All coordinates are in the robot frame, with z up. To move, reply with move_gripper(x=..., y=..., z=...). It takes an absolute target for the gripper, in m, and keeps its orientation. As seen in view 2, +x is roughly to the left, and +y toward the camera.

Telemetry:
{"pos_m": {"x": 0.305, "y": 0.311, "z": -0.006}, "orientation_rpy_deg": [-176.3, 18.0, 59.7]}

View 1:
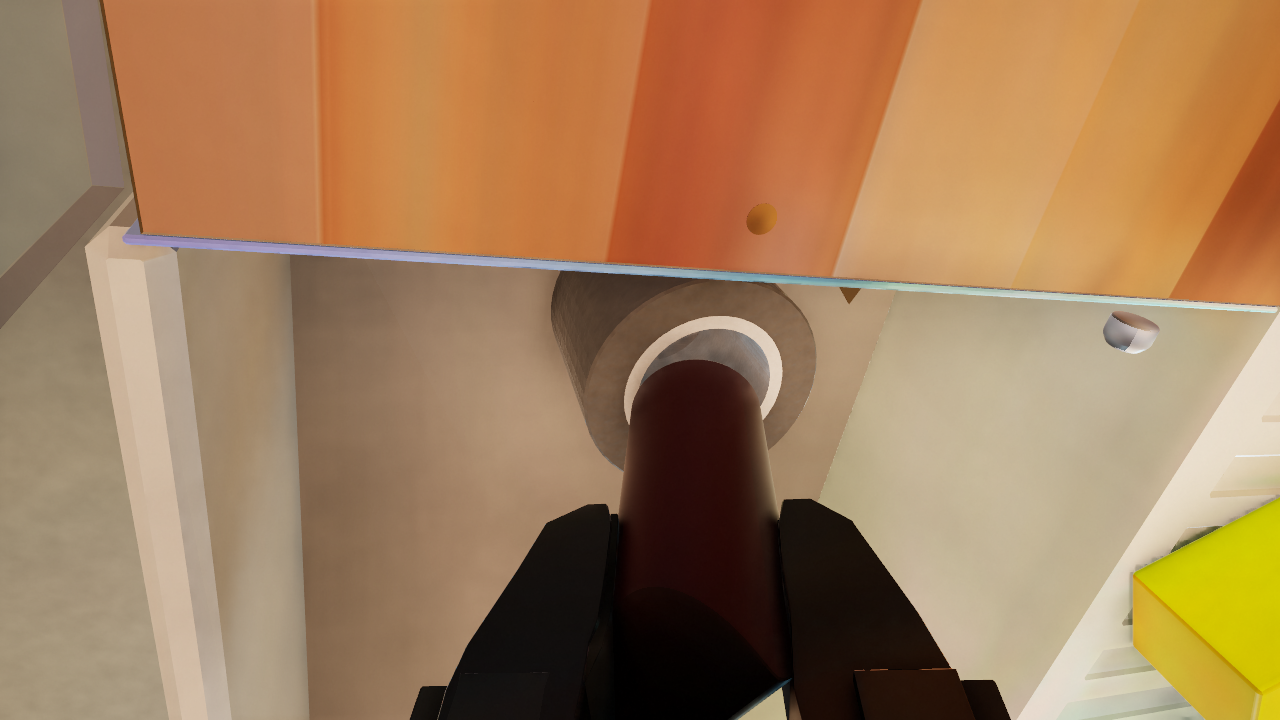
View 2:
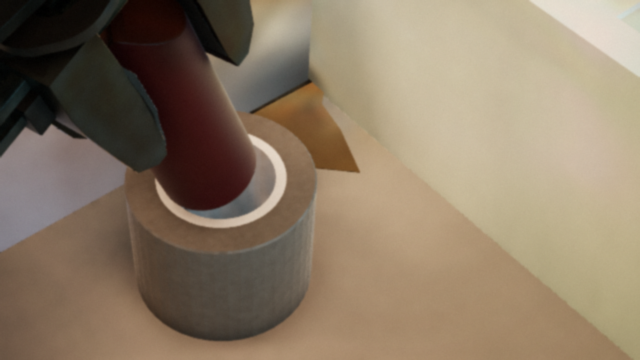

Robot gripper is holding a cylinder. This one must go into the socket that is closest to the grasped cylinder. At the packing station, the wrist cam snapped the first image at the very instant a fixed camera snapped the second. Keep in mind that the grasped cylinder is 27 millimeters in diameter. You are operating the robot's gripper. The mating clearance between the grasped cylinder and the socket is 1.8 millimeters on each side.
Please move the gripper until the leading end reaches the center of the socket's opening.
move_gripper(x=0.302, y=0.307, z=-0.014)
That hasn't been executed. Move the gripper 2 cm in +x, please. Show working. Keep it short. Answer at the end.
Now at {"x": 0.305, "y": 0.311, "z": -0.006}
Move by {"x": 0.020, "y": 0.000, "z": 0.000}
x: 0.305 + 0.020 = 0.325
y: 0.311 + 0.000 = 0.311
z: -0.006 + 0.000 = -0.006
=> move_gripper(x=0.325, y=0.311, z=-0.006)
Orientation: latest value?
[-176.3, 18.0, 59.7]
